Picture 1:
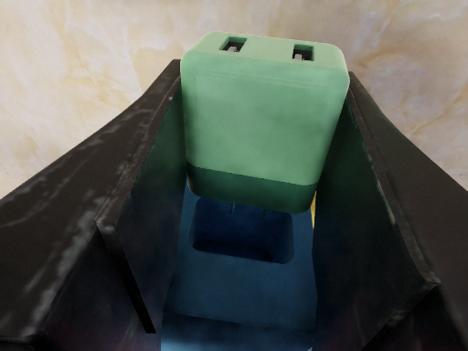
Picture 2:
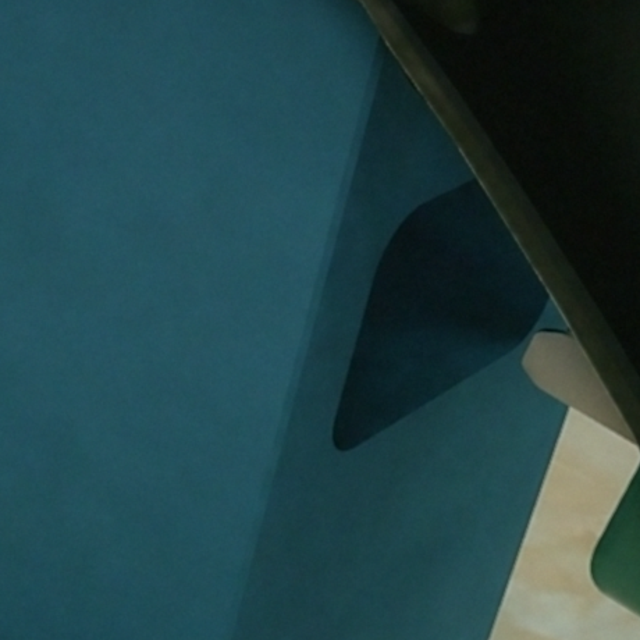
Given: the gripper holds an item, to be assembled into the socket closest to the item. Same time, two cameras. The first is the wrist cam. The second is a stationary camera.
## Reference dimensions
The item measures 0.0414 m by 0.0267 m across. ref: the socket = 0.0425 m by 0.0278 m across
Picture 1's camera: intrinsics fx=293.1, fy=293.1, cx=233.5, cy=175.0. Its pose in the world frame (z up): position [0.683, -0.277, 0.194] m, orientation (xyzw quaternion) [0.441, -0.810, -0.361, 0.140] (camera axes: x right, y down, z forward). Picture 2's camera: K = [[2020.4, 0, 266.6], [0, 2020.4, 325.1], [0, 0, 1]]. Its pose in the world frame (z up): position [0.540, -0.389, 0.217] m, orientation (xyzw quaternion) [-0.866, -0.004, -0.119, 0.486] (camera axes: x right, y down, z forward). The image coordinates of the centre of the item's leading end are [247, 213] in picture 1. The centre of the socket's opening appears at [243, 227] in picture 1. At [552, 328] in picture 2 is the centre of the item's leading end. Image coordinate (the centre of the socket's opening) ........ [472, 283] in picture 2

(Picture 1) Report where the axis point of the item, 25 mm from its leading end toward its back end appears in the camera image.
[253, 162]

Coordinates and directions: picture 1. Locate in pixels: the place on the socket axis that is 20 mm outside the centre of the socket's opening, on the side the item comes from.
[252, 196]

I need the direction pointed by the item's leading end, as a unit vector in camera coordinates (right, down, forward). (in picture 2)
[-0.81, -0.50, 0.30]

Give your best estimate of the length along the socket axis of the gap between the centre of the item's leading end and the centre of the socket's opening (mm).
9.8

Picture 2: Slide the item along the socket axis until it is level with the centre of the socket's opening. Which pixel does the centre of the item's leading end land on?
[471, 284]

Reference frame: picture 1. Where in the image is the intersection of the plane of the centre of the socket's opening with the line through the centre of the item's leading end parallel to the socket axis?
[243, 227]

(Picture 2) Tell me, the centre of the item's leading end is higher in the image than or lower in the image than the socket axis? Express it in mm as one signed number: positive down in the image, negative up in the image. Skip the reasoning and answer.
+0.1

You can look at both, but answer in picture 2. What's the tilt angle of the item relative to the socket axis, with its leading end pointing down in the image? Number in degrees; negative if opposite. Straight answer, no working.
-2

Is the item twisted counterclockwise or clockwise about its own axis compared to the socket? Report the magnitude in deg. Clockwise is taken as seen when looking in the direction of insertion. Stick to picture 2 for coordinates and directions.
7° clockwise

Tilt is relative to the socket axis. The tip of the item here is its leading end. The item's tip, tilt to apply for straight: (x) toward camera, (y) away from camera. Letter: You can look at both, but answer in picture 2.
y

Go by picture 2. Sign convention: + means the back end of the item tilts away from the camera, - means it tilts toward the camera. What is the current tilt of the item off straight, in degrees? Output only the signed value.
+8
